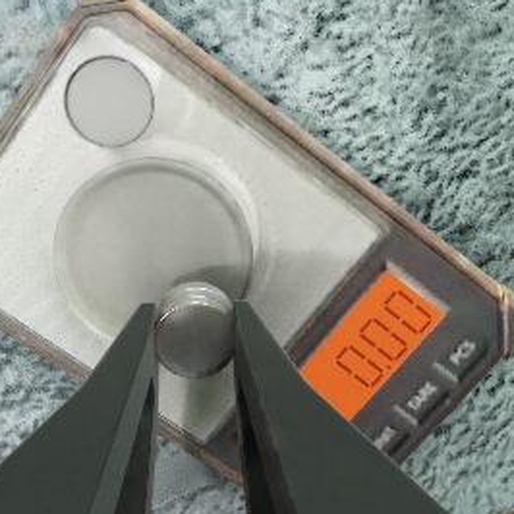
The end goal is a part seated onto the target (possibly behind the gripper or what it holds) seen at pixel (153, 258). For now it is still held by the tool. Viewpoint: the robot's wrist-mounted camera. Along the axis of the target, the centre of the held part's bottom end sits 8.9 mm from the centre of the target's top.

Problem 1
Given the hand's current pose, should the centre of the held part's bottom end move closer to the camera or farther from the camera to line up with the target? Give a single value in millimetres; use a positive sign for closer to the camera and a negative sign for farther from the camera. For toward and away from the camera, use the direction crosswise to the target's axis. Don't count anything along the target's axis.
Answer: 9.1
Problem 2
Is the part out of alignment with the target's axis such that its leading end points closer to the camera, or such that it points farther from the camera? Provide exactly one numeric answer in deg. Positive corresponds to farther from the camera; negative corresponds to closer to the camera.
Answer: -3
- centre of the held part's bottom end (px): (195, 317)
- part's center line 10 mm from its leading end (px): (194, 339)
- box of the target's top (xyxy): [52, 158, 252, 350]
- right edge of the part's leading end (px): (234, 322)
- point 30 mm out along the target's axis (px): (138, 307)
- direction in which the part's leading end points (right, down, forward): [-0.01, -0.28, 0.96]
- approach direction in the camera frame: [-0.01, -0.22, 0.98]
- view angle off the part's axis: 26°
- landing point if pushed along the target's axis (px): (195, 302)
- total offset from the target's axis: 14.3 mm
